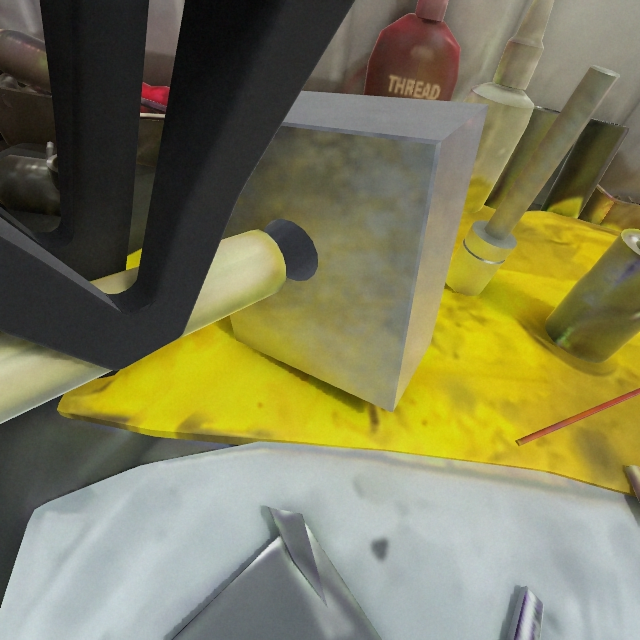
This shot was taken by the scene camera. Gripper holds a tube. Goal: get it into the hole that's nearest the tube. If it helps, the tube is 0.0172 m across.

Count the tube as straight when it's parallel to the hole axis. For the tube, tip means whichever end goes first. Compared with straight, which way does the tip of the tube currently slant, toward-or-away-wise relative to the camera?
Toward the camera

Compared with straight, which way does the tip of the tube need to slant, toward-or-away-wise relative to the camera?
Away from the camera

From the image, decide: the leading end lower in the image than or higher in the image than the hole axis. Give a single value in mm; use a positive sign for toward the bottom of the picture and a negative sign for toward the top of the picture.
-1.7

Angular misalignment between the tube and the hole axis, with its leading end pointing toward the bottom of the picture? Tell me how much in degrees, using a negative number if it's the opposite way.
12

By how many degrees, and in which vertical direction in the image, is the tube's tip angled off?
12° down
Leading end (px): x=265, y=261
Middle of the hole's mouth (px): x=289, y=251
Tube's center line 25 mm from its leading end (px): x=179, y=295
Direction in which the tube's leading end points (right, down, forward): [0.68, -0.41, 0.61]
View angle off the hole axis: 47 deg
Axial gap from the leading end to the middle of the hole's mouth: 9.1 mm
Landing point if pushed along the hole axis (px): x=286, y=246
